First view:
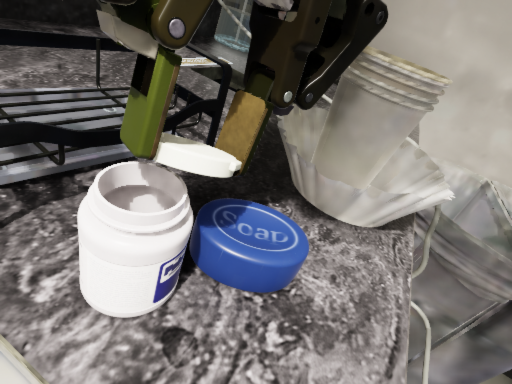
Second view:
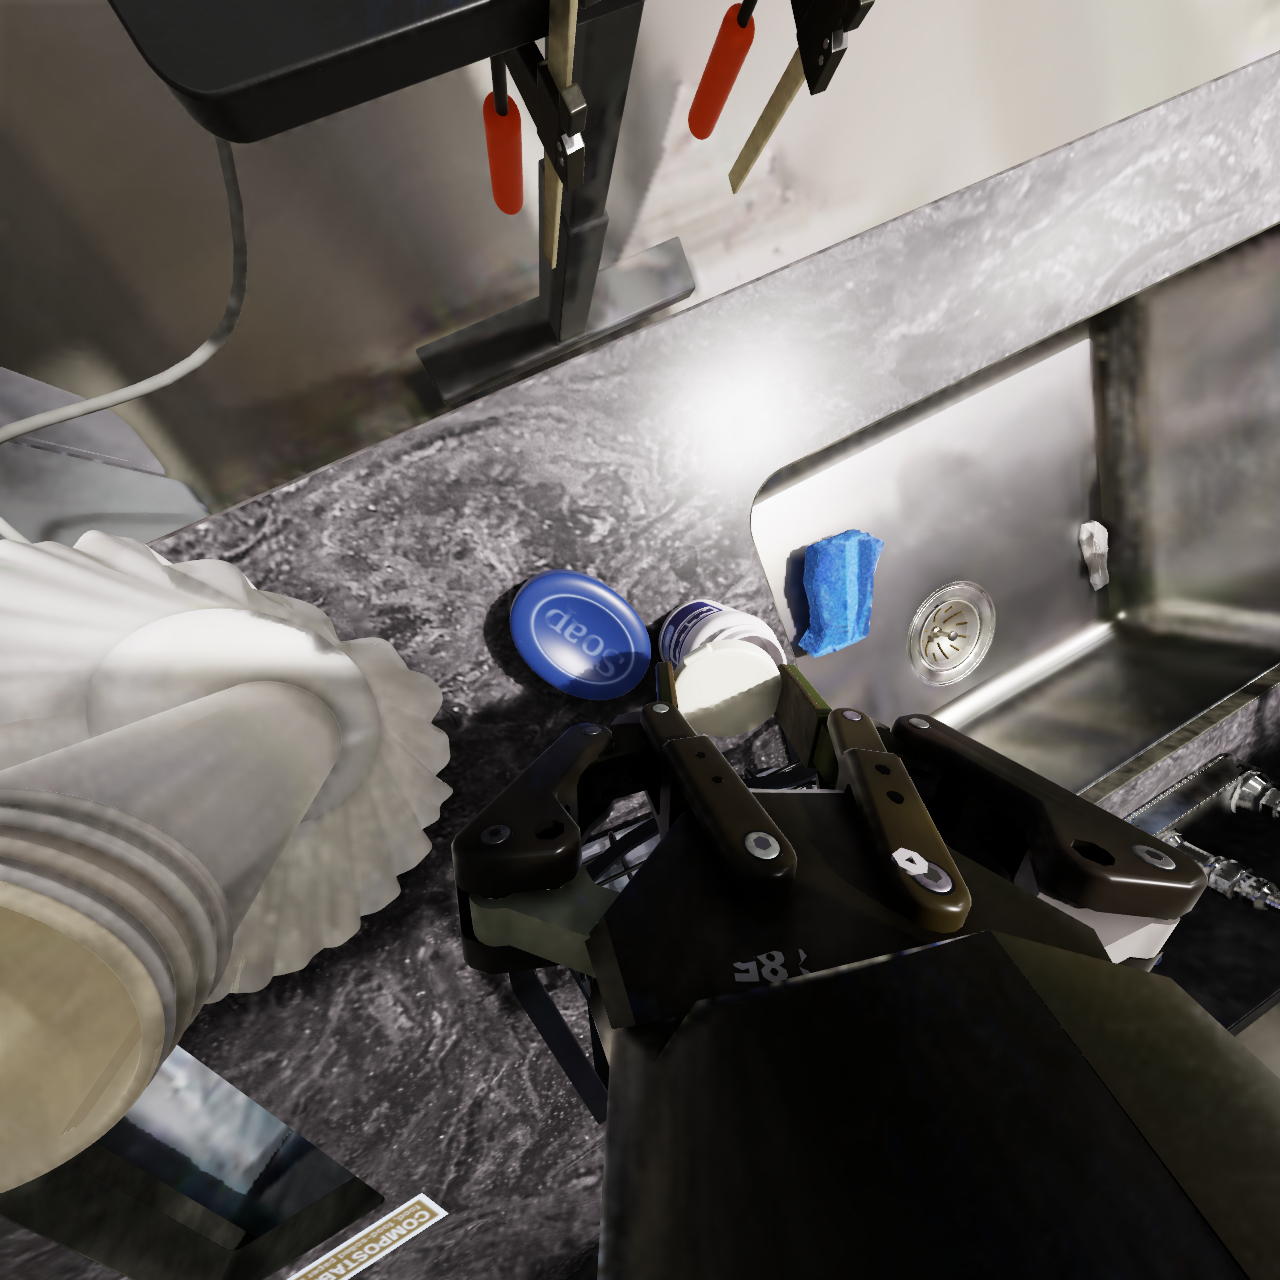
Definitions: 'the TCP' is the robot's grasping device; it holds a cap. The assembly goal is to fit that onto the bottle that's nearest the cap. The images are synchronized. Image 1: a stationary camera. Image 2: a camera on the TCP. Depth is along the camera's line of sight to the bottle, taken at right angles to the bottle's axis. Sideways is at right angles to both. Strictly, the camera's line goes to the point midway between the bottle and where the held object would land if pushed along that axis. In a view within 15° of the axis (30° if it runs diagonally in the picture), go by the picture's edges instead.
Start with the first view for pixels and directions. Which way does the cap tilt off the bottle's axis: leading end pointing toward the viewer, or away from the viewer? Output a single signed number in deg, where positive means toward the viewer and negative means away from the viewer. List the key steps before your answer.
Leading end at (185, 161)
10 mm back along its center line: (191, 139)
If it were straight, that would be at (189, 141)
The difference has a component of 4.0 px away from the viewer
At about 1.1 px/mm, that's 4.0 / 1.1 = 3.6 mm
Its rear end leans asin(3.6 / 10) = 21° that way, so its leading end points toward the viewer
So: +21

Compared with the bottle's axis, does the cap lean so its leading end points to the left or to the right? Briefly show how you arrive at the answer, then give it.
Leading end at (185, 161)
10 mm back along its center line: (191, 139)
If it were straight, that would be at (189, 141)
The difference has a component of 2.0 px to the right
At about 2.41 px/mm, that's 2.0 / 2.41 = 0.8 mm
Its rear end leans asin(0.8 / 10) = 5° that way, so its leading end points to the left
So: left

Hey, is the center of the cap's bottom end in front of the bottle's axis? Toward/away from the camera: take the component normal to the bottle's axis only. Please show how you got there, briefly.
The first view: leading end at (185, 161), bottle at (143, 185)
The second view: leading end at (724, 684), bottle at (749, 673)
Let g be the gap along the axis, d the offset away from the first view's camera, and s the offset to the right in the first view
s ≈ 15.4 mm
In the first view it looks 12.8 mm out along the axis: 0.79 g + 0.61 d - 0.04 s = 12.8
In the second view it looks 9.3 mm across the axis (down is positive): 0.99 d + 0.13 s = 9.3
Solving: g = 11.3 mm, d = 7.4 mm
So: no
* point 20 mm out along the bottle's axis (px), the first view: (148, 144)
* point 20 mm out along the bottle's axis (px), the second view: (773, 689)
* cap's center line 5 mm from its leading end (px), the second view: (726, 692)
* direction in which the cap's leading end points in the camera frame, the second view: [0.01, -0.51, 0.86]
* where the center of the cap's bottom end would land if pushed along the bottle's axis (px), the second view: (712, 676)
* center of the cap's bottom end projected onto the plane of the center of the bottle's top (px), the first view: (181, 181)

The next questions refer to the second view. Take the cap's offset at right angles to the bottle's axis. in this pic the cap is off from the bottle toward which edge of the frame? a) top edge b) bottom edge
b

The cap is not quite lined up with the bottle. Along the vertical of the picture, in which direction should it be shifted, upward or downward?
Upward

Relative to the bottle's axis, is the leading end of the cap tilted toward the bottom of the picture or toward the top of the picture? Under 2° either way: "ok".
up

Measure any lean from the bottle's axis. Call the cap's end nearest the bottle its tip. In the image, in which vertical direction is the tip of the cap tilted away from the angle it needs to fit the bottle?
Up
